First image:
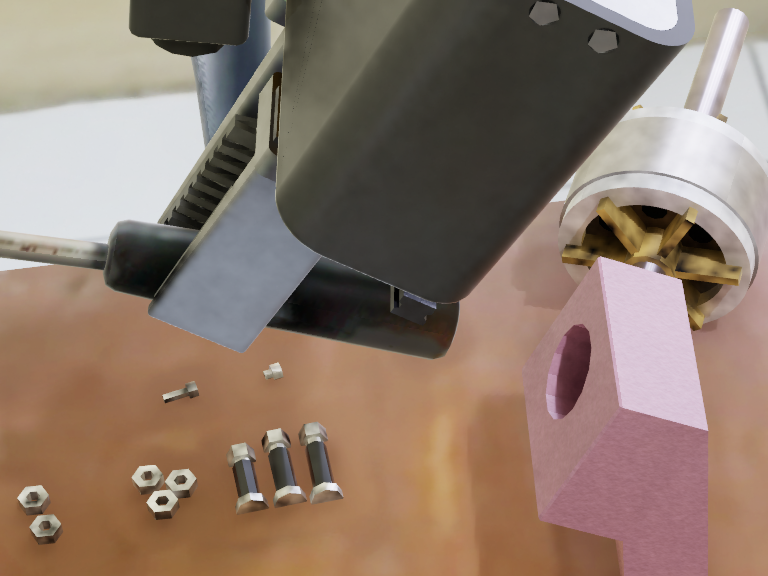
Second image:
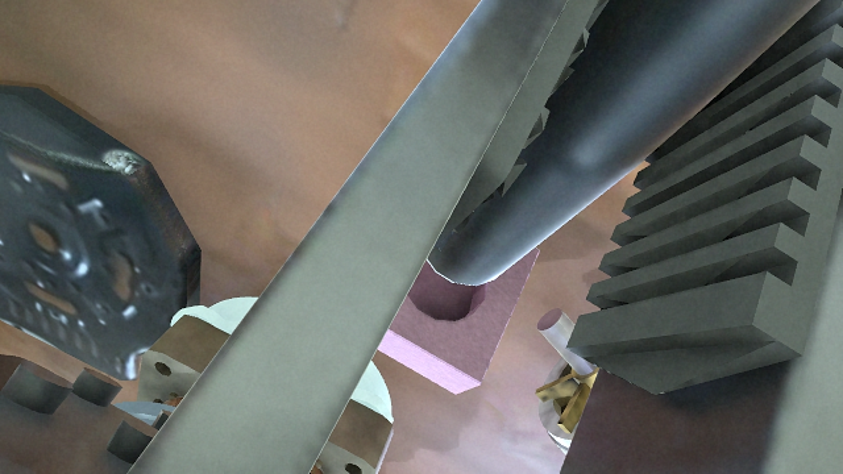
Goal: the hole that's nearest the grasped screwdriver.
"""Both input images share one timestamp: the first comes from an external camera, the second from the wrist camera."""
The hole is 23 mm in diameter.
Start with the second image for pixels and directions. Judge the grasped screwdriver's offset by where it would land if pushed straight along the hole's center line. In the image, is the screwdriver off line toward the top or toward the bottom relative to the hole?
Toward the bottom
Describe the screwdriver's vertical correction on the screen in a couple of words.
Move it up
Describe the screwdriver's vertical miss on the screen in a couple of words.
Too far down
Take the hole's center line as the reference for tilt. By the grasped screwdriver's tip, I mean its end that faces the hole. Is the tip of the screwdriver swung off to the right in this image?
No.
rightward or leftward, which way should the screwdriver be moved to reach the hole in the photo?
rightward
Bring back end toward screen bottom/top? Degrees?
Toward screen bottom, 7°
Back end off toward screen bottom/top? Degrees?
Toward screen top, 7°
